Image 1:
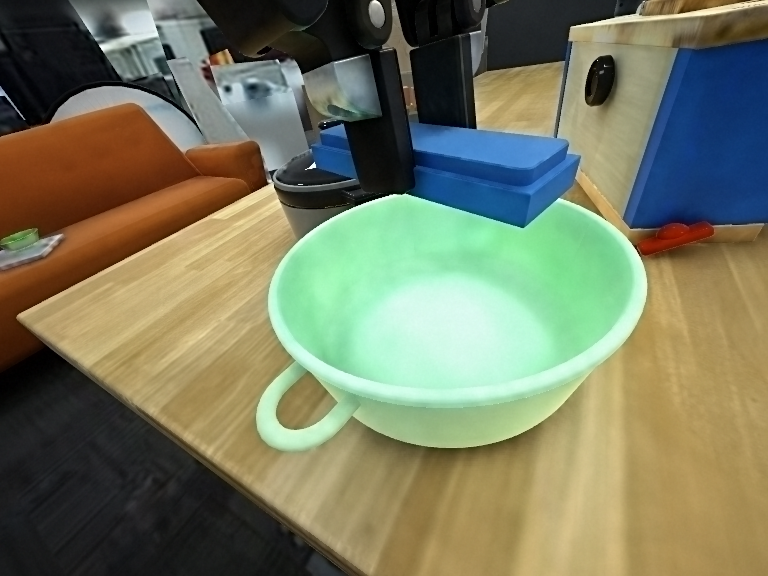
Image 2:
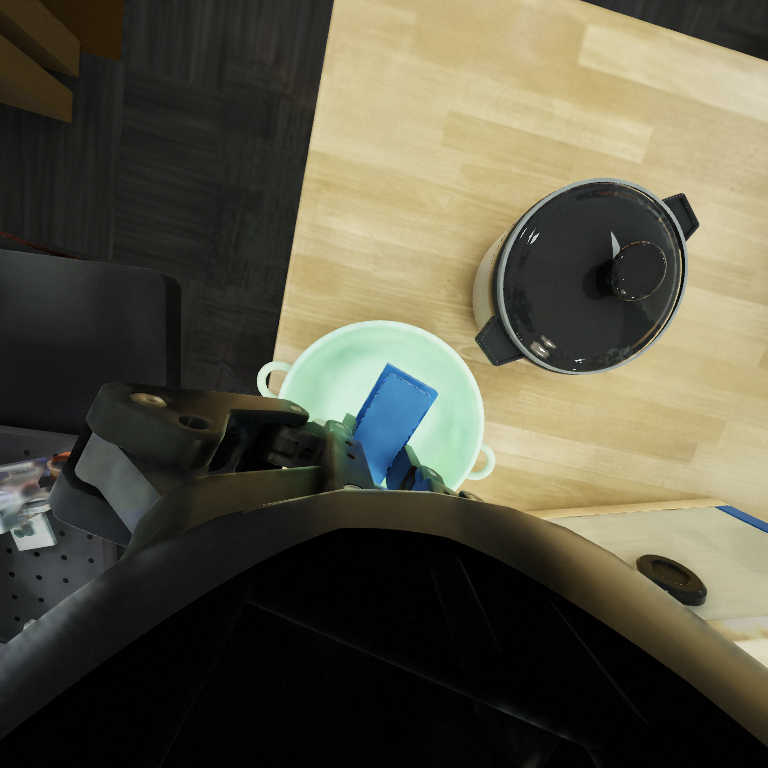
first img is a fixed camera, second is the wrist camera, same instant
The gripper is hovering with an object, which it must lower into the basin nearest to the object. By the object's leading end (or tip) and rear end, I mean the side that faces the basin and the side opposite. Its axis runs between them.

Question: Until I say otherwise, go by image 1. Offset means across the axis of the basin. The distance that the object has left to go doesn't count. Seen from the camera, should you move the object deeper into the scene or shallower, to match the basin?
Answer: Deeper
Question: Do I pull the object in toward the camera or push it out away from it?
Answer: Push it out away from the camera, 5 mm.
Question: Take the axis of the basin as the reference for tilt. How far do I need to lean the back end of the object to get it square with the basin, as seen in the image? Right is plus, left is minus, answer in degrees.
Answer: -3°
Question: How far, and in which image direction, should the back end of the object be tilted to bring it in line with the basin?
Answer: 3° to the left
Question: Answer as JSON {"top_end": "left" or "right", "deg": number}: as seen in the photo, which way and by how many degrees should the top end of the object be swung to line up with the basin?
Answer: {"top_end": "left", "deg": 3}
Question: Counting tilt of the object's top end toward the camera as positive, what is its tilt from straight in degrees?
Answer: 2°
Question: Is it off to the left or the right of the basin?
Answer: left
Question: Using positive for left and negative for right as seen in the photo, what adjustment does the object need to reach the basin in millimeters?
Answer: -3 mm
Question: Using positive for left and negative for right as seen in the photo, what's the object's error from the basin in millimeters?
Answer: +3 mm
